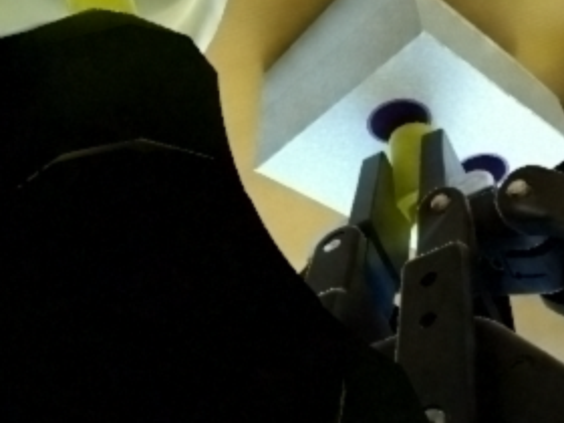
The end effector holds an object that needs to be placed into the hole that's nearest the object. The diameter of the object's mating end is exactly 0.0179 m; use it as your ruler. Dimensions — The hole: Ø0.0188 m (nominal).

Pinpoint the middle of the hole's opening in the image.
[399, 122]
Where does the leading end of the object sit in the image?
[413, 139]
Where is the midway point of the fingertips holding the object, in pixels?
[416, 171]
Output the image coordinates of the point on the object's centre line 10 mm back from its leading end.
[417, 164]
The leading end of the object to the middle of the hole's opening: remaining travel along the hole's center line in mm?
3 mm
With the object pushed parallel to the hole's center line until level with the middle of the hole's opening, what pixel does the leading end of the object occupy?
[412, 131]
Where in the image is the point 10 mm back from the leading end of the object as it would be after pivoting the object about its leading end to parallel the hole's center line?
[417, 164]
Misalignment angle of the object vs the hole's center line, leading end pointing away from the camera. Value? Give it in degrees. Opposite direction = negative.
0.5
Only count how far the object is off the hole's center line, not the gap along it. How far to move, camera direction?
5 mm toward the camera.
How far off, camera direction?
5 mm too far from the camera.
